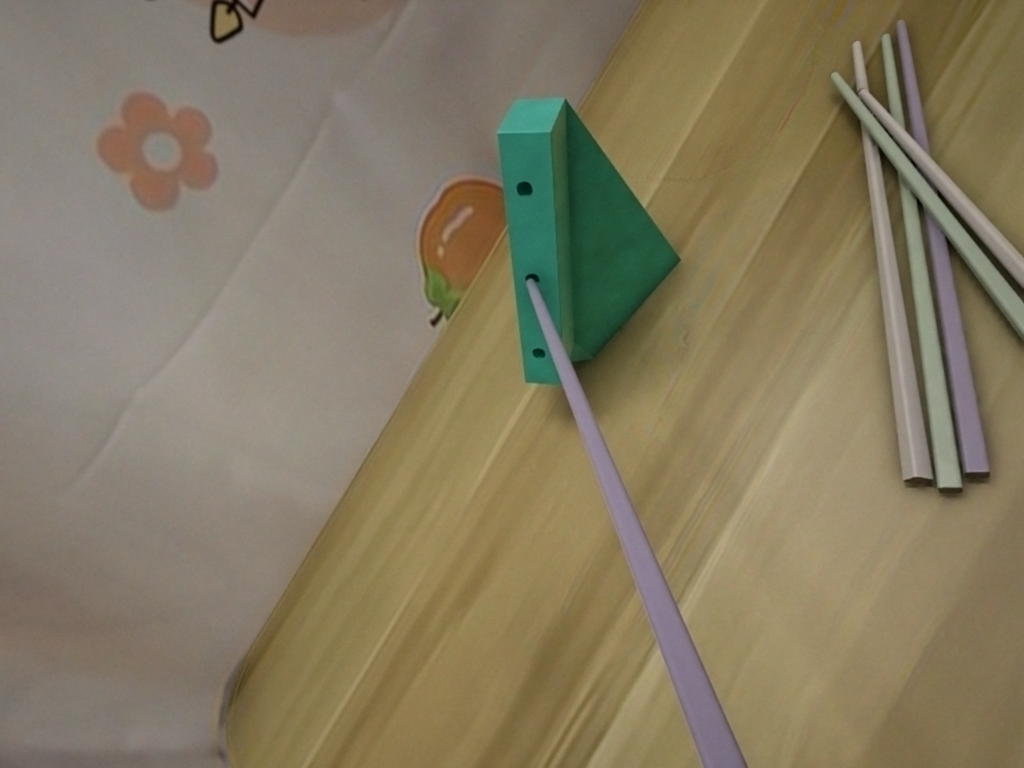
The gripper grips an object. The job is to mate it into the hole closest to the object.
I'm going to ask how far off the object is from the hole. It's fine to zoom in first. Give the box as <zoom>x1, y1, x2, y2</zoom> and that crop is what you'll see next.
<zoom>480, 240, 580, 340</zoom>
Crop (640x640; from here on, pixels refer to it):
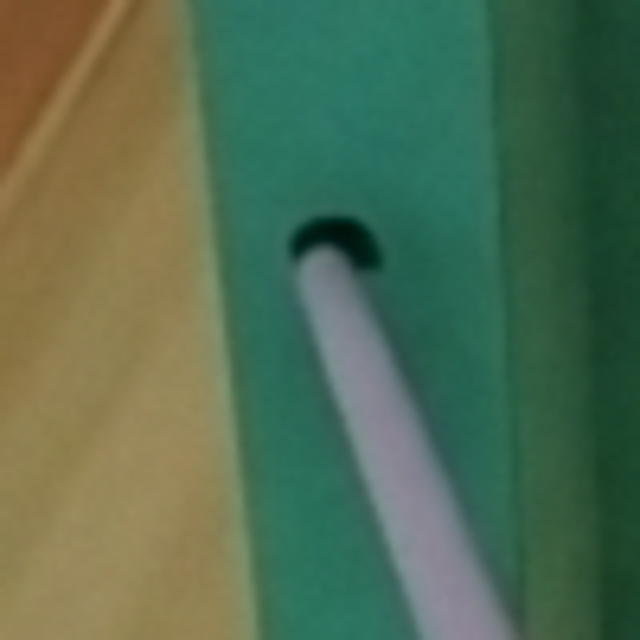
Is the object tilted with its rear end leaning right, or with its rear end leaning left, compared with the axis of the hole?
right
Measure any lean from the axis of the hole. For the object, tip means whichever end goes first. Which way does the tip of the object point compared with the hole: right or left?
Left
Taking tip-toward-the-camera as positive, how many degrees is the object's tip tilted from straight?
-13.9 degrees
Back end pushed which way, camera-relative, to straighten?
Away from the camera.
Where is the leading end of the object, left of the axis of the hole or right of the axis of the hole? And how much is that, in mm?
left, 0.6 mm
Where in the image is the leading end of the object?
(322, 270)
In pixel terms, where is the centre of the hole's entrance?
(336, 256)
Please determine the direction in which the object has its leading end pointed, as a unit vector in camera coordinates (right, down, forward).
[-0.14, -0.56, 0.82]
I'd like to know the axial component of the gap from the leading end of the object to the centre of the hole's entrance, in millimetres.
2.1 mm
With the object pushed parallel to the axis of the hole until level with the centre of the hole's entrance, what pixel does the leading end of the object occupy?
(328, 253)
